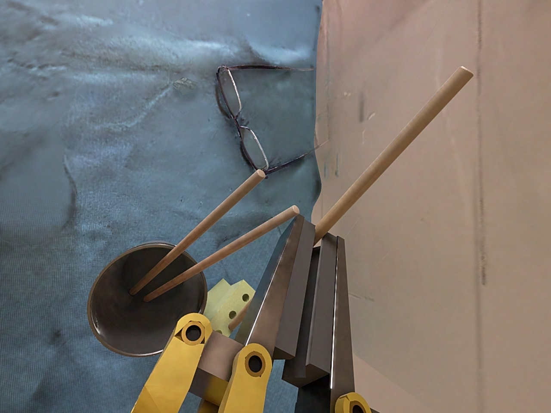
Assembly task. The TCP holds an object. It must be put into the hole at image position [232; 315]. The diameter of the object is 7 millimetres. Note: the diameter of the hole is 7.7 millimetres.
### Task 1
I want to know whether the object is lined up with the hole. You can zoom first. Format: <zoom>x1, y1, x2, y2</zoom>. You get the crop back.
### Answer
<zoom>180, 280, 280, 380</zoom>
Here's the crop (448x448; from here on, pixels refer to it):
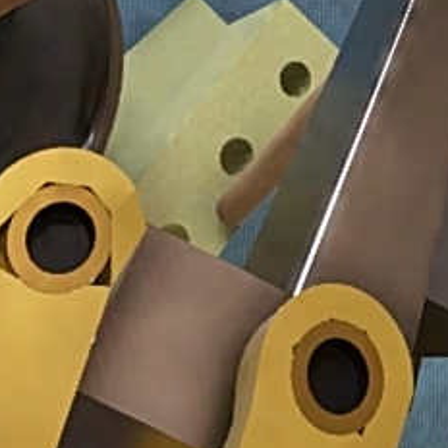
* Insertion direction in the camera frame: [-0.48, 0.42, 0.77]
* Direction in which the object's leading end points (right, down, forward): [-0.43, 0.65, 0.62]
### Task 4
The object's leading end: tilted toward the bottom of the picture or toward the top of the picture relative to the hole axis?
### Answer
Down
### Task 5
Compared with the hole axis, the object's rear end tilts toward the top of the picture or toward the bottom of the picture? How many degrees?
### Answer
Up, 16.0°
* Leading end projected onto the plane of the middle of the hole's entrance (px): [228, 210]
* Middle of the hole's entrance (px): [236, 157]
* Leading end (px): [231, 210]
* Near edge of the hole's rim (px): [219, 160]
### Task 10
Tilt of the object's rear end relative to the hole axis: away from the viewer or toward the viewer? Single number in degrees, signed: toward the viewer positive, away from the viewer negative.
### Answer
-0.7
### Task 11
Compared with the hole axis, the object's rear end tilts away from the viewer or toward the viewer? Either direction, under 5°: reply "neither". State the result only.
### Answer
neither
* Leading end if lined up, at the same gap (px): [239, 156]
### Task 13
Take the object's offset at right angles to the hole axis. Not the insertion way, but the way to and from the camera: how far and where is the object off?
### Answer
2.6 mm too close to the camera
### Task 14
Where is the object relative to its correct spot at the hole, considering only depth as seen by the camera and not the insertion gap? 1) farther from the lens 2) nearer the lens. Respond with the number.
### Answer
2
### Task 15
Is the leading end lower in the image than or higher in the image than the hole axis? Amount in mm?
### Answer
Lower, 9.6 mm
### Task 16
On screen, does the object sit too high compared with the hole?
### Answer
No
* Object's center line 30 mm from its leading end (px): [283, 153]
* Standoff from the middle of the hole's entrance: 1.7 mm
